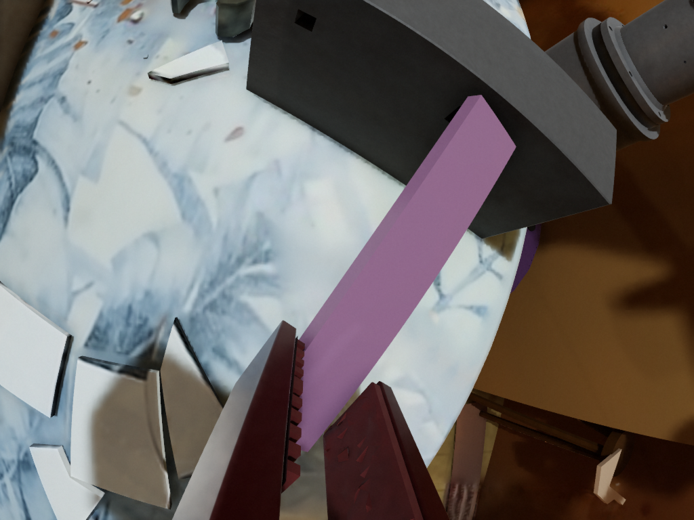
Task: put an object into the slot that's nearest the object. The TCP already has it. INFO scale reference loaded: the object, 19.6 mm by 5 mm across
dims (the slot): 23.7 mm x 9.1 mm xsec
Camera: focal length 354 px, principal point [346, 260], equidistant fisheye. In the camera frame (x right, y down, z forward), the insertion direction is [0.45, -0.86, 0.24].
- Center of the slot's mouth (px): [480, 134]
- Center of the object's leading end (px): [493, 122]
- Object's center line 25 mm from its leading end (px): [449, 191]
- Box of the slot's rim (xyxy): [444, 105, 515, 160]
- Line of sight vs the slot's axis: 48.6°
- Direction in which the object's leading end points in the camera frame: [0.57, -0.82, 0.04]
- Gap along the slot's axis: 6.6 mm
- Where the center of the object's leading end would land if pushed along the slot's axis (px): [498, 106]
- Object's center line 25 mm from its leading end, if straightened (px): [467, 192]
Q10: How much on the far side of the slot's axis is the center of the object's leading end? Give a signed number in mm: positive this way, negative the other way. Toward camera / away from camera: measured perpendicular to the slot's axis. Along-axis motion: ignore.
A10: -14.7
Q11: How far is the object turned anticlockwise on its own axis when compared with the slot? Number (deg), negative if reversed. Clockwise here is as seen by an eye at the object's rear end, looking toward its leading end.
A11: -19.2
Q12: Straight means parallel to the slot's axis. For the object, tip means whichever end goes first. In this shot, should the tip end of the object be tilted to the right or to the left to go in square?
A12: It should be tilted to the left.
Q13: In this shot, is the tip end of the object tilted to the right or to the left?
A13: It's tilted to the right.
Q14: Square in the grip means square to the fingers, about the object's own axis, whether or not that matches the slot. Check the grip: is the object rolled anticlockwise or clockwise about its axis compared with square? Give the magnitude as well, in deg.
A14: 18.8° clockwise
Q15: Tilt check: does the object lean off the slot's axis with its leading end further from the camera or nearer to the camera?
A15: Nearer
